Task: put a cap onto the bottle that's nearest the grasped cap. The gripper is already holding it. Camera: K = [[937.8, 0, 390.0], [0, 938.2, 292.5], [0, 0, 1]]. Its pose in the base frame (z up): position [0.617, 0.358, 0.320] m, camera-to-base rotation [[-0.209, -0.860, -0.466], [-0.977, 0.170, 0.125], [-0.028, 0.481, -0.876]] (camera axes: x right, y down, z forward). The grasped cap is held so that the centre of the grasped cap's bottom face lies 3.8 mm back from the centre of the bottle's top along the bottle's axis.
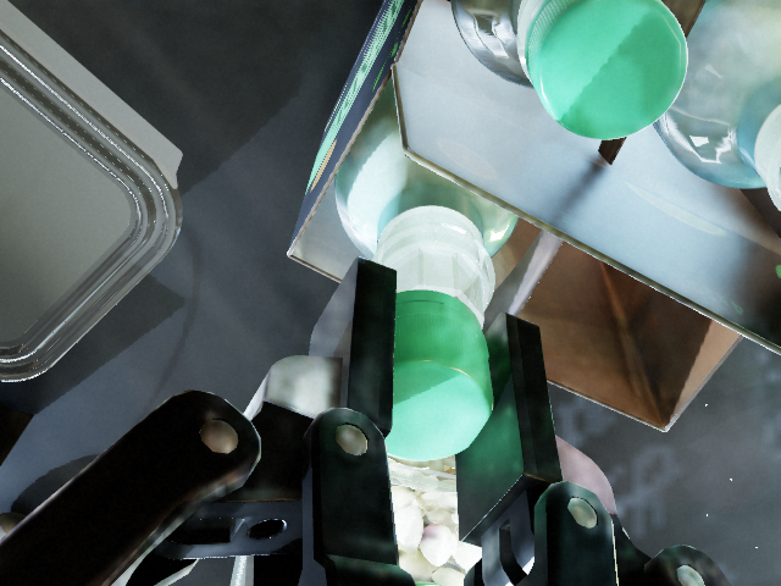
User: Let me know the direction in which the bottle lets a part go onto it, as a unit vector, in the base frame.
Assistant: [0.00, 0.00, -1.00]

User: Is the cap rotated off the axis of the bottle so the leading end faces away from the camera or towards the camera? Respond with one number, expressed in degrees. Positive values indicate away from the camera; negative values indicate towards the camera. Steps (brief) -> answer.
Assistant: Leading end at (418, 341)
10 mm back along its center line: (420, 376)
If it were straight, that would be at (417, 370)
The difference has a component of 6.4 px away from the camera
At about 4.66 px/mm, that's 6.4 / 4.66 = 1.4 mm
Its tail end leans asin(1.4 / 10) = 8° that way, so its leading end points towards the camera
Answer: -8

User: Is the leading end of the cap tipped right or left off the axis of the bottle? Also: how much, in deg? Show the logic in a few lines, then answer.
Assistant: Leading end at (418, 341)
10 mm back along its center line: (420, 376)
If it were straight, that would be at (417, 370)
The difference has a component of 2.5 px right
At about 5.57 px/mm, that's 2.5 / 5.57 = 0.4 mm
Its tail end leans asin(0.4 / 10) = 2° that way, so its leading end points left
Answer: left, 2 deg

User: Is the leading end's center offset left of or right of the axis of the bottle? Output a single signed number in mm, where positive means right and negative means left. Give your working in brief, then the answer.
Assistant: Leading end at (418, 341), bottle at (432, 329)
Gap along the axis ≈ 3.8 mm
Pushed straight on, it lands at (418, 330)
Its miss has a component of 14.2 px left
Scale that way ≈ 5.22 px/mm
Offset = 14.2 / 5.22 = 2.7 mm
Answer: -2.7

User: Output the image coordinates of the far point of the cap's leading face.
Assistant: (418, 389)

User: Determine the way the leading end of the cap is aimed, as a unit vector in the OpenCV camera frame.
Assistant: [-0.02, -0.60, 0.80]

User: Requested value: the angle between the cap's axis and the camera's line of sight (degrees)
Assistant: 40 deg

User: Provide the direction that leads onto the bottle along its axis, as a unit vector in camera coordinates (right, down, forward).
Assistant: [0.03, -0.48, 0.88]

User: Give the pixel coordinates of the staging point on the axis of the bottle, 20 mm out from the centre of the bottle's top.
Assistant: (433, 389)
